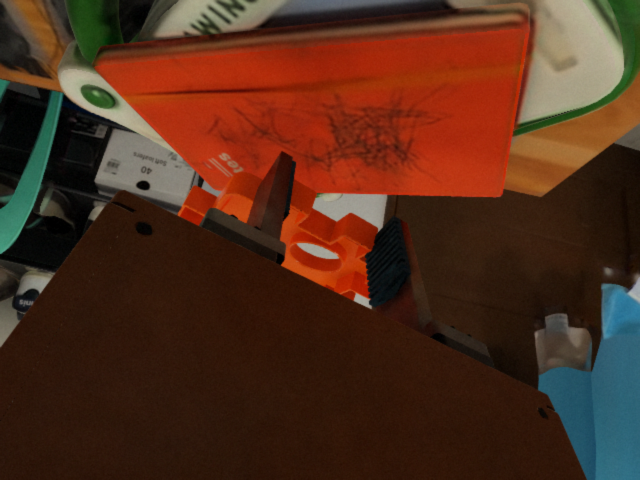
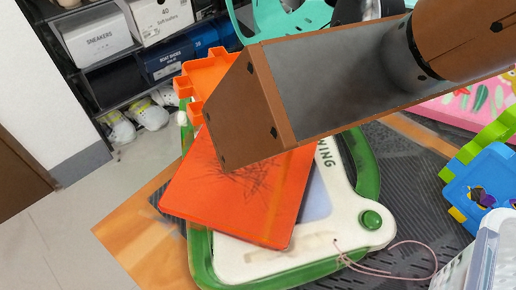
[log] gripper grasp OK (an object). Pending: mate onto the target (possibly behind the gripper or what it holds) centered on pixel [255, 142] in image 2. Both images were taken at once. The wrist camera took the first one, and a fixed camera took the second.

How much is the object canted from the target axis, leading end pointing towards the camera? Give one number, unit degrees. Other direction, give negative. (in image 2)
+1

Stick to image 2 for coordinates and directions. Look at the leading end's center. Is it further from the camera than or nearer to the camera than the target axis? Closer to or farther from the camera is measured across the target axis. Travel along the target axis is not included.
Further

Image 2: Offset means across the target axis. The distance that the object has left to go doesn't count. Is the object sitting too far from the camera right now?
Yes

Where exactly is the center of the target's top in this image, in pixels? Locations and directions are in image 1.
[315, 137]

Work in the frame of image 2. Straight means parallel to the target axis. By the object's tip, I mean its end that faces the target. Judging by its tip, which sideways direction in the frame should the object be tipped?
Right

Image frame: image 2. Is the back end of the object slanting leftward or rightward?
It slants rightward.

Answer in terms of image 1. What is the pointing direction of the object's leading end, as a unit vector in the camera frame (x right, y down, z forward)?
[0.28, -0.84, 0.47]

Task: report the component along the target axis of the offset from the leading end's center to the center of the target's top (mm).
55.1 mm

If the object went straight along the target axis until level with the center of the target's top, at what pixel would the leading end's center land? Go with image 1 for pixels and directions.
[305, 161]

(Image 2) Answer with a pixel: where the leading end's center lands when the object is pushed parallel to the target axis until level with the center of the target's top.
[239, 127]

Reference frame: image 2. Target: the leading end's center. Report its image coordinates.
[237, 94]

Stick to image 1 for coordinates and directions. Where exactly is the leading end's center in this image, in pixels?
[288, 240]

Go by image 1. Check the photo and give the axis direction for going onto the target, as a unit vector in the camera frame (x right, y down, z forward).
[0.17, -0.92, 0.36]

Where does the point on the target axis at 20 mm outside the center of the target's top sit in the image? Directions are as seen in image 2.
[255, 131]

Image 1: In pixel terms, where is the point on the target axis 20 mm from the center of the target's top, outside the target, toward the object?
[308, 167]

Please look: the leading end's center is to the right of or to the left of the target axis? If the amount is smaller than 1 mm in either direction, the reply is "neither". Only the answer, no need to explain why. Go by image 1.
Left
